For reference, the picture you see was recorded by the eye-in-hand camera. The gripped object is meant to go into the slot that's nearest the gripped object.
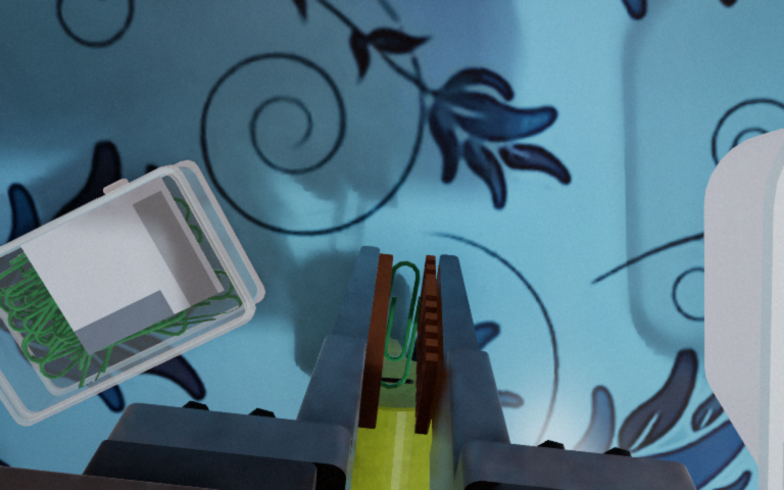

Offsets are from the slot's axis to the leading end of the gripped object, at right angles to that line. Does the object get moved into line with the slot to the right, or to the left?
right
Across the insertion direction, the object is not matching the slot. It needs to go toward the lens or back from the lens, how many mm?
Back from the lens, 8.3 mm.
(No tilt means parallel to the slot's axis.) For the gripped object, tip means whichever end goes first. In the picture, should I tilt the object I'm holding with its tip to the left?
No
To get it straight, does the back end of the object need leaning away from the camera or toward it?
Toward the camera
